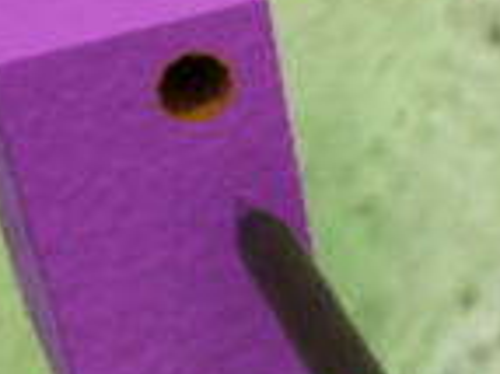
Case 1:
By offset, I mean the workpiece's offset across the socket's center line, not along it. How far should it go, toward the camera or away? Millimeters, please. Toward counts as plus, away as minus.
+8 mm

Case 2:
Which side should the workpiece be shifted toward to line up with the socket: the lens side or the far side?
the lens side

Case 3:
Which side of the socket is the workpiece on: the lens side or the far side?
the far side
